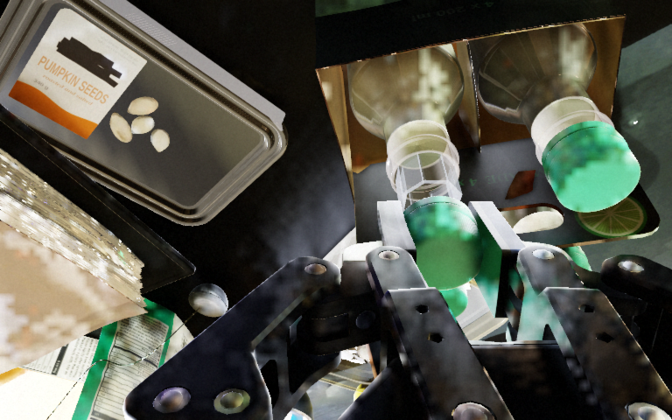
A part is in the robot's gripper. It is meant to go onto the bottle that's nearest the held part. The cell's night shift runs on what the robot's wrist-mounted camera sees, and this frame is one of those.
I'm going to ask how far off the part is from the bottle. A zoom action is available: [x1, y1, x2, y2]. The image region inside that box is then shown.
[360, 150, 520, 310]
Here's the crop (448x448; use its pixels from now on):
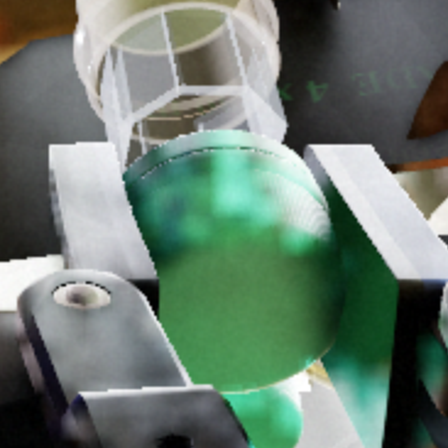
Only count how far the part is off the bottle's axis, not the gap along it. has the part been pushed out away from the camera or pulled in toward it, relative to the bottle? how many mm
pushed out away from the camera, 5 mm
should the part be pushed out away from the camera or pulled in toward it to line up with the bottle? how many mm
pulled in toward the camera, 5 mm
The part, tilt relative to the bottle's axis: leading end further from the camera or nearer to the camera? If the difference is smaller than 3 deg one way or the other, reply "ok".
Further
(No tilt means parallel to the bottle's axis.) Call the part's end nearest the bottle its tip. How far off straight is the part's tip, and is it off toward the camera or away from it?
7.6°, away from the camera
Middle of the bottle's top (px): (198,147)
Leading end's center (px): (210,214)
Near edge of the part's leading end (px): (191,131)
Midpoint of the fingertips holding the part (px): (203,218)
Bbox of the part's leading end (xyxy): [103, 128, 317, 294]
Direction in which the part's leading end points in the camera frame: [0.00, -0.61, 0.79]
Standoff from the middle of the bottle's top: 6 mm
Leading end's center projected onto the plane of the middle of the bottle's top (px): (202,177)
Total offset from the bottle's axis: 5 mm
